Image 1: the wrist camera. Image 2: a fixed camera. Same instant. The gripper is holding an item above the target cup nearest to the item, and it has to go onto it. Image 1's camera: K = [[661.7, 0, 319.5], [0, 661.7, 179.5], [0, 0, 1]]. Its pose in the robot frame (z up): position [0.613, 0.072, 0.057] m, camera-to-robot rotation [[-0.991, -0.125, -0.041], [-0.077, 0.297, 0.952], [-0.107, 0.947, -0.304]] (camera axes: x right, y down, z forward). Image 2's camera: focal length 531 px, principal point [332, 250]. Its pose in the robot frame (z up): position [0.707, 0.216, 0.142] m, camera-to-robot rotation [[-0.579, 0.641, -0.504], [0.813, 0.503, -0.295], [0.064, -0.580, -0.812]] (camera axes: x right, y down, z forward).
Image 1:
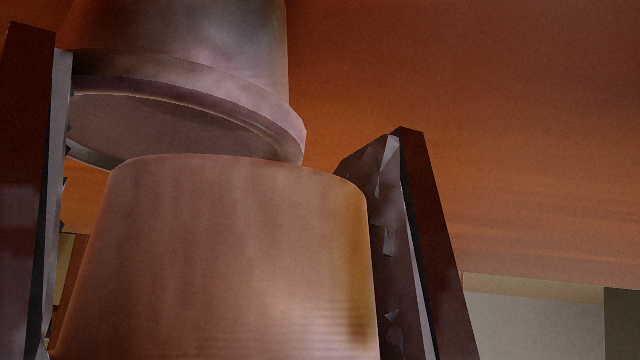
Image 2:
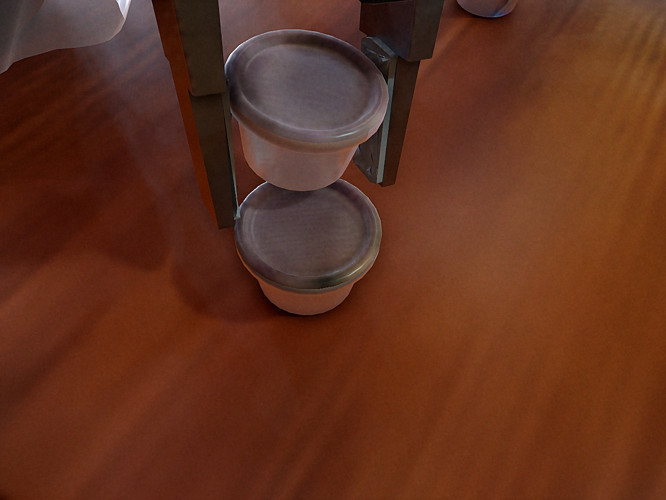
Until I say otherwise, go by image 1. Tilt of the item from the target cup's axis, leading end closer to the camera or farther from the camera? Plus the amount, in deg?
closer, 6°
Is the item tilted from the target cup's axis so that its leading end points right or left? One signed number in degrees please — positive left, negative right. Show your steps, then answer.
Leading end at [241, 182]
20 mm back along its center line: [223, 353]
If it were straight, that would be at [215, 353]
The difference has a component of 9.5 px right
At about 8.92 px/mm, that's 9.5 / 8.92 = 1.1 mm
Its back end leans asin(1.1 / 20) = 3° that way, so its leading end points left
Answer: 3
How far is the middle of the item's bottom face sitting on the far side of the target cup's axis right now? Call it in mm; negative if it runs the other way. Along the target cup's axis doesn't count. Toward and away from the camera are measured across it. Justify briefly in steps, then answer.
Image 1: leading end at [241, 182], target cup at [161, 147]
Image 2: leading end at [296, 152], target cup at [308, 223]
Let g be the gap along the axis, d the offset away from image 1's camera, and s the offset to the right in image 1
s ≈ 10.9 mm
In image 1 it looks 2.3 mm out along the axis: 0.95 g + 0.32 d - 0.02 s = 2.3
In image 2 it looks 20.2 mm out along the axis: 0.62 g - 0.54 d + 0.57 s = 20.2
Solving: g = 8.2 mm, d = -16.5 mm
Answer: -16.5
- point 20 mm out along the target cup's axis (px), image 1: [134, 285]
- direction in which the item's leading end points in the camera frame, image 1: [0.08, -0.98, 0.20]
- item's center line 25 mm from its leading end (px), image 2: [308, 81]
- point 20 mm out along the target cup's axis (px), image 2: [310, 173]
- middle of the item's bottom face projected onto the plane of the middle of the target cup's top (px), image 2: [296, 172]
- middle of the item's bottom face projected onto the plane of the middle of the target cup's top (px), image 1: [250, 120]
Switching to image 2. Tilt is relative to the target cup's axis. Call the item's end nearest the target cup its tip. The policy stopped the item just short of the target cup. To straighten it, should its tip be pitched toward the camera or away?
Its tip should be pitched toward the camera.
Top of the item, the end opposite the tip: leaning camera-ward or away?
Camera-ward
